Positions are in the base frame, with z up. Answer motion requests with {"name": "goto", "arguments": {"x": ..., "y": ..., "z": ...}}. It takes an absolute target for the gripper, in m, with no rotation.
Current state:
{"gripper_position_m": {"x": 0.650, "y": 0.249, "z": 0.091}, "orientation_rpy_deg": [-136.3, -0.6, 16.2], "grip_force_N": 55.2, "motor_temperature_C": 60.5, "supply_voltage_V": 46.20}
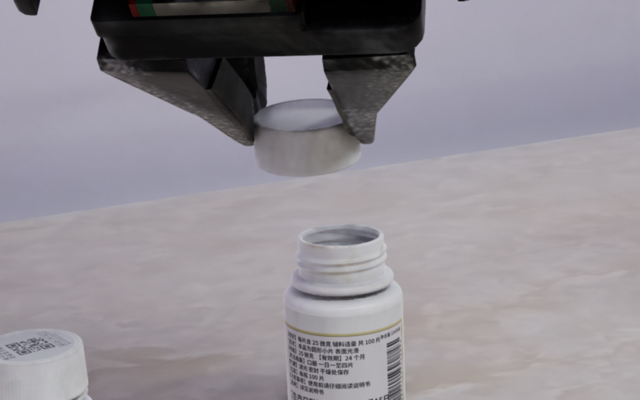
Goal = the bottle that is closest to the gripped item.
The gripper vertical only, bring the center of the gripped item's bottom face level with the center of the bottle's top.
{"name": "goto", "arguments": {"x": 0.650, "y": 0.249, "z": 0.066}}
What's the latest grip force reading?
55.2 N
